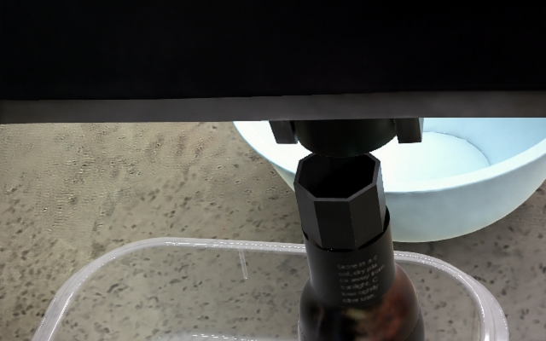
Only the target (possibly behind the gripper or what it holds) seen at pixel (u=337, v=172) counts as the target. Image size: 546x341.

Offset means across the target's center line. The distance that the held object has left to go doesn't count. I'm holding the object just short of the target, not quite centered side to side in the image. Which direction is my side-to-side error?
Rightward.
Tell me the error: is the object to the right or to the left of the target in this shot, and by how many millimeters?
To the right, 6.0 millimeters
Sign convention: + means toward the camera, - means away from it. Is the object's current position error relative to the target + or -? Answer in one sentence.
The error is -.
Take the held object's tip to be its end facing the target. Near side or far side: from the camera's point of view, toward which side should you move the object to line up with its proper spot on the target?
Near side
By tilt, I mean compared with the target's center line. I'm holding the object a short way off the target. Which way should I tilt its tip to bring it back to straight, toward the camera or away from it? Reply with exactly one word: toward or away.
away
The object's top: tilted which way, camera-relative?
Away from the camera.
